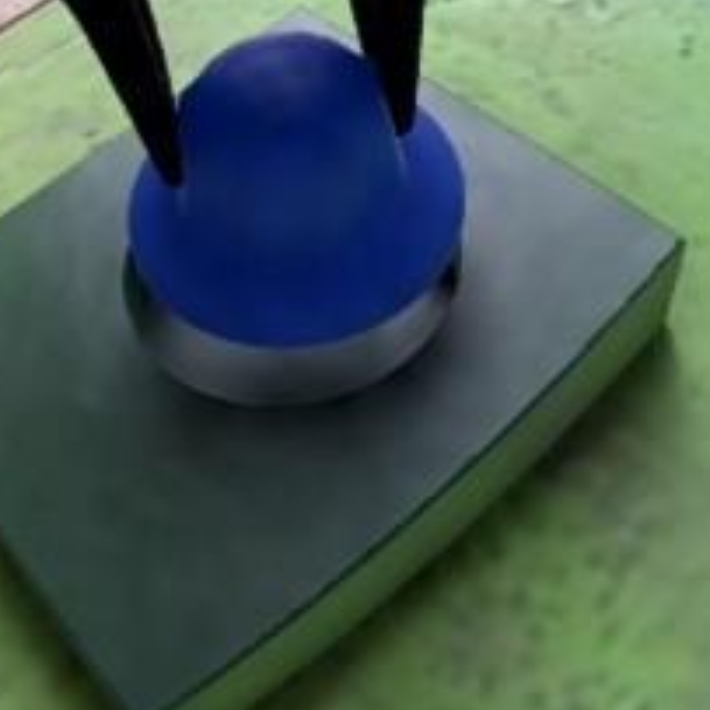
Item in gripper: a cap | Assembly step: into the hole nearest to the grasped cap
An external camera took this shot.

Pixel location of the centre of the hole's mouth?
[290, 254]

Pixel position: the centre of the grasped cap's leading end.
[295, 204]

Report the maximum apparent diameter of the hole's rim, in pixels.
343 px

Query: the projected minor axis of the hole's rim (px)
270 px

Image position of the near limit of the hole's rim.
[313, 402]

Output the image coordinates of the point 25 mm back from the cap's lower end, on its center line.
[278, 92]

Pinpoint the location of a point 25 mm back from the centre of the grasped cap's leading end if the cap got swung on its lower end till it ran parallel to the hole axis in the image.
[274, 93]

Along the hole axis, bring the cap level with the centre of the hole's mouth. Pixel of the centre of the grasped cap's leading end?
[304, 252]

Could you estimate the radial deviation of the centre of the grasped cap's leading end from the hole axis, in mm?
2.5 mm
